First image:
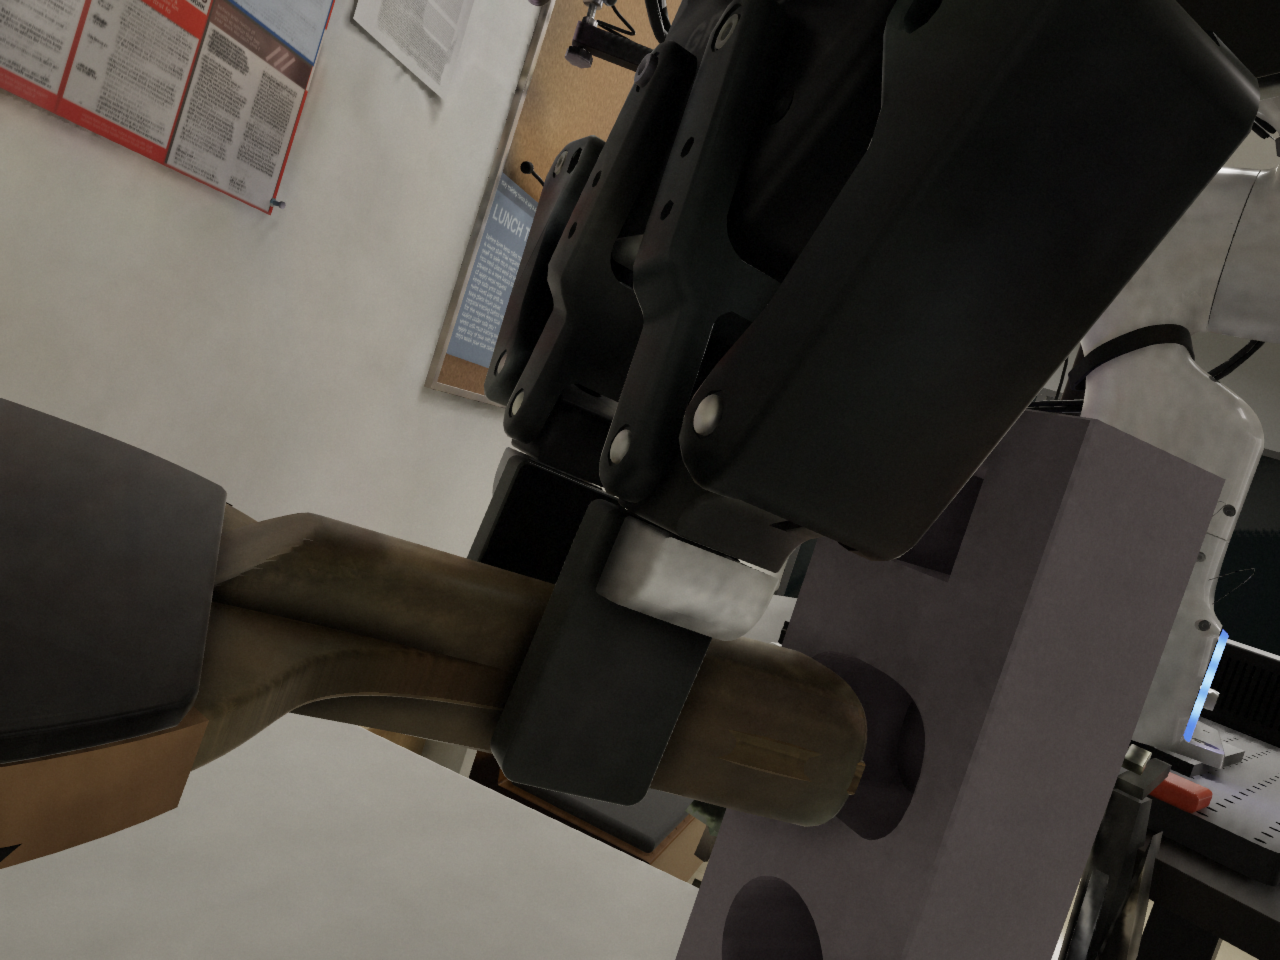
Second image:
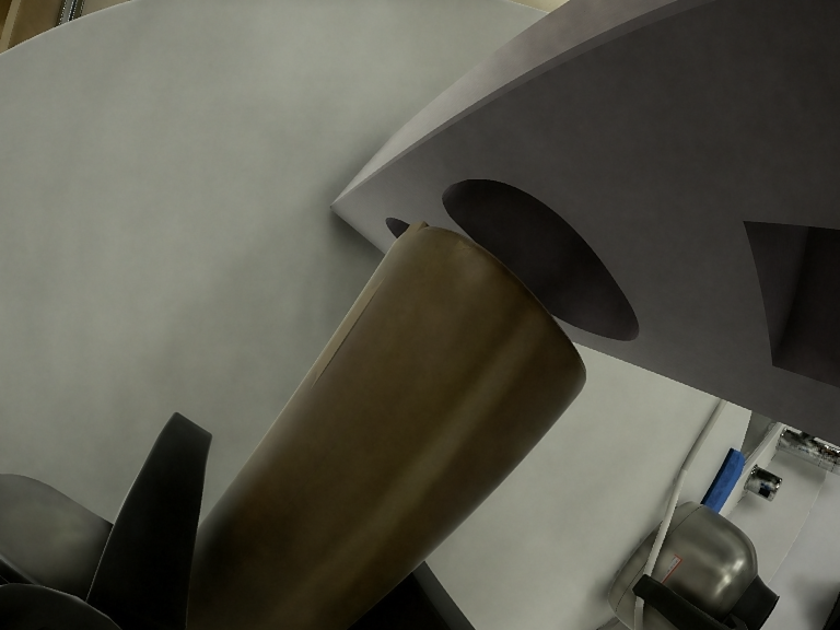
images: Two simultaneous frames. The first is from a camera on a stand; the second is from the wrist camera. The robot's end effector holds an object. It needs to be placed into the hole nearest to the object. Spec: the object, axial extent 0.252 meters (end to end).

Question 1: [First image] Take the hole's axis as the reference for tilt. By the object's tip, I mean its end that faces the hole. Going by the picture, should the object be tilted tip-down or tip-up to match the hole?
tip-up
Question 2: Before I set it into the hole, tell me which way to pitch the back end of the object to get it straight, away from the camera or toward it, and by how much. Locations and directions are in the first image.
Toward the camera by 2°
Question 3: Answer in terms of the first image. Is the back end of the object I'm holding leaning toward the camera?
No.
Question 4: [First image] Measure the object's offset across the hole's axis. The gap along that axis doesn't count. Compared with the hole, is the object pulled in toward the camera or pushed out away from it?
Pushed out
